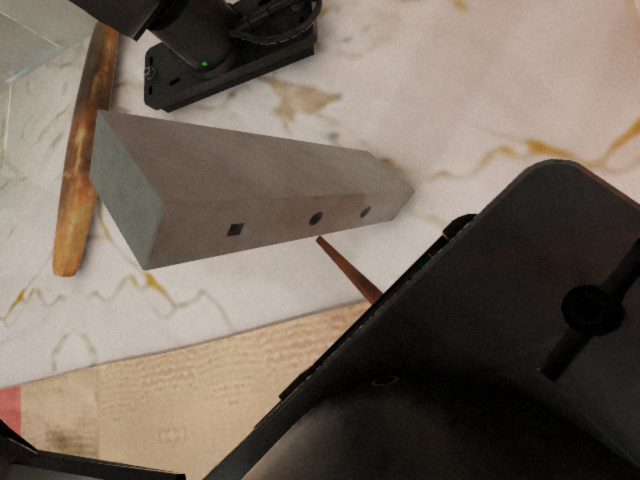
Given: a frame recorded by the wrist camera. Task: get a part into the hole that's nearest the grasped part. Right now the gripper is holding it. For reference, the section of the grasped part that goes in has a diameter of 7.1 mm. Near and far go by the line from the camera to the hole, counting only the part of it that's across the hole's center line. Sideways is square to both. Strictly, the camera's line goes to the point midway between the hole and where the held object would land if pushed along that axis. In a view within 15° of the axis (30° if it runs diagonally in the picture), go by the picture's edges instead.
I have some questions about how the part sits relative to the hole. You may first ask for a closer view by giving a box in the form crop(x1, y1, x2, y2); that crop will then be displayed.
crop(250, 190, 360, 300)
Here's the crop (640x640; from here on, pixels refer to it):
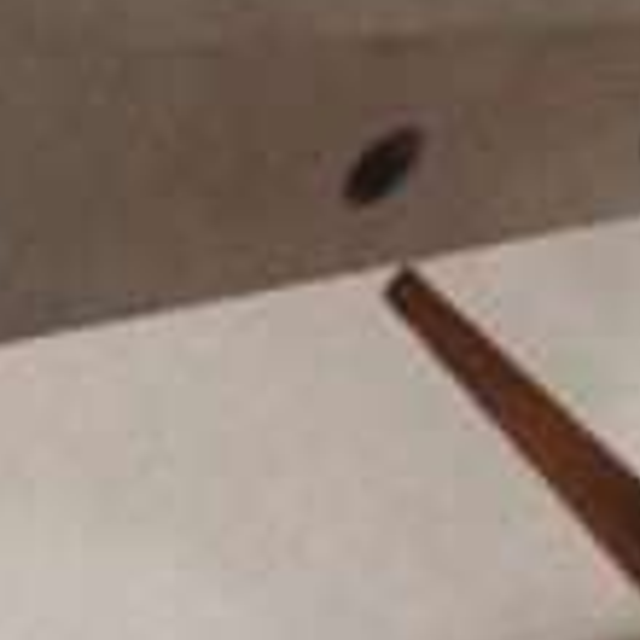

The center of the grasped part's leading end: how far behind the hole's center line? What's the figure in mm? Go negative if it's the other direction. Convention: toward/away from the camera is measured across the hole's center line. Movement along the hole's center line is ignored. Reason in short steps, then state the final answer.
Leading end at (392, 278), hole at (384, 167)
Gap along the axis ≈ 9.6 mm
Pushed straight in, it lands at (317, 197)
Its miss has a component of 24.2 px toward the viewer
Scale that way ≈ 5.41 px/mm
Offset = 24.2 / 5.41 = 4.5 mm
=> -4.5

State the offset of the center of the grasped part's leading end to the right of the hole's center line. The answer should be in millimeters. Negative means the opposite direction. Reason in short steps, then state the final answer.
Leading end at (392, 278), hole at (384, 167)
Gap along the axis ≈ 9.6 mm
Pushed straight in, it lands at (317, 197)
Its miss has a component of 68.8 px to the left
Scale that way ≈ 12.26 px/mm
Offset = 68.8 / 12.26 = 5.6 mm
=> -5.6

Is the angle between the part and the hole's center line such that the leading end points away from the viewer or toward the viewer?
Toward

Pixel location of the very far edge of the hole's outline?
(398, 184)

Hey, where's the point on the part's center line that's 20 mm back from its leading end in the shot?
(570, 461)

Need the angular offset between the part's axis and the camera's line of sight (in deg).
77°

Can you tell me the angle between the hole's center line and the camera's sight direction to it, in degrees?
64°

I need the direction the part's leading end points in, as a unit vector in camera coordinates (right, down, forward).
[-0.68, -0.70, 0.22]

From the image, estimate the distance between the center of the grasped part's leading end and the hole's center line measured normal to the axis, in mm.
7.2 mm
